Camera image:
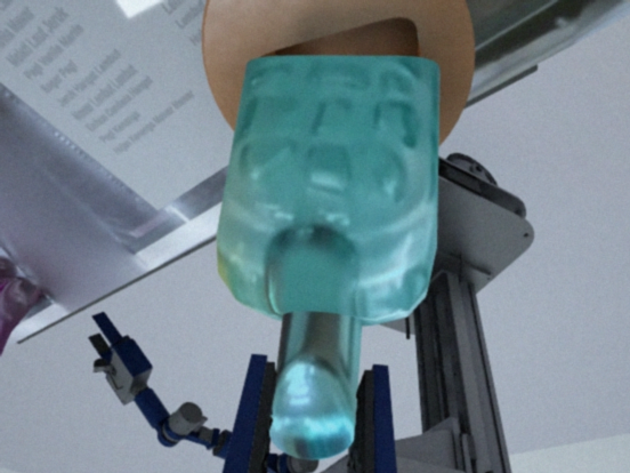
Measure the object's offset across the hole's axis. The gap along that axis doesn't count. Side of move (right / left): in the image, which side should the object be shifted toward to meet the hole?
Left

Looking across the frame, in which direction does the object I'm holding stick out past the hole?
To the right.

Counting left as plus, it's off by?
-2.3 mm

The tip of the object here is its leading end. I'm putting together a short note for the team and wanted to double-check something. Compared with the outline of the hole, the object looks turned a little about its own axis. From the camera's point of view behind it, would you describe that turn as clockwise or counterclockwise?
Clockwise

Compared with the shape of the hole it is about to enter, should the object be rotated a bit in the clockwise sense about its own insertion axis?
No

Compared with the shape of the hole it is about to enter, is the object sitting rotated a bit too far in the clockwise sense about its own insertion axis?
Yes

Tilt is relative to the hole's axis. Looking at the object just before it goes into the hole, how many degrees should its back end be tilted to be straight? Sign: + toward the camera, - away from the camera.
+26°

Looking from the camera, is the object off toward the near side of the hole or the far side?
Near side

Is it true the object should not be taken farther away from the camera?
No
